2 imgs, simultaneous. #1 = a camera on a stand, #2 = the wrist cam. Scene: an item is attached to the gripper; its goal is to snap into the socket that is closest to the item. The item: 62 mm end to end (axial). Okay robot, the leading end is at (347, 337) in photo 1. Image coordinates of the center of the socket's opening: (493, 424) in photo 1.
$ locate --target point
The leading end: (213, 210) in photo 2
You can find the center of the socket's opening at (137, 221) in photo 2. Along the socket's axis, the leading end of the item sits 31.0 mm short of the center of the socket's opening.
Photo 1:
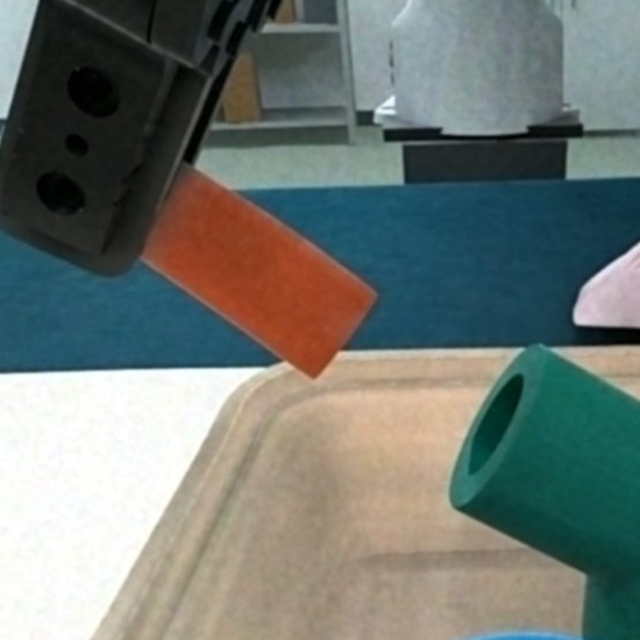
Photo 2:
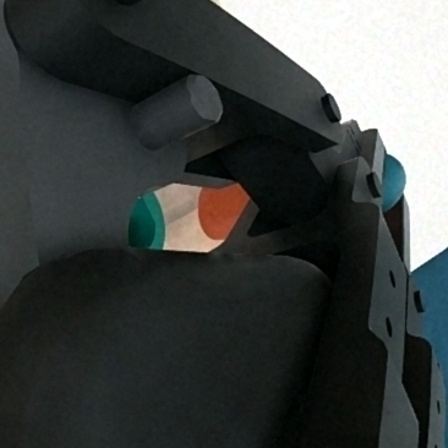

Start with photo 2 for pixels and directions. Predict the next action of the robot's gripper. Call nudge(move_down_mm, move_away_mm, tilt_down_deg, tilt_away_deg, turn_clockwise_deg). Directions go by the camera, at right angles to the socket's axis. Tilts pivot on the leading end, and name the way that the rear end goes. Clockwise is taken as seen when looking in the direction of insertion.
nudge(-1.7, 0.0, -5, 5, 0)
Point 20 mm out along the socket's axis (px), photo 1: (398, 373)
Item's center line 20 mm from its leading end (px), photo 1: (250, 271)
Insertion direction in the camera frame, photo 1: [0.86, 0.47, 0.21]
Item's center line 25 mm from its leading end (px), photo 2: (284, 202)
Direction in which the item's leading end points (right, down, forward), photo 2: [-0.84, 0.11, 0.54]
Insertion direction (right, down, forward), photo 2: [-0.86, 0.19, 0.46]
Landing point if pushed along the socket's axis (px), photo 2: (138, 226)
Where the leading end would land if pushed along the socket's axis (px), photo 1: (496, 416)
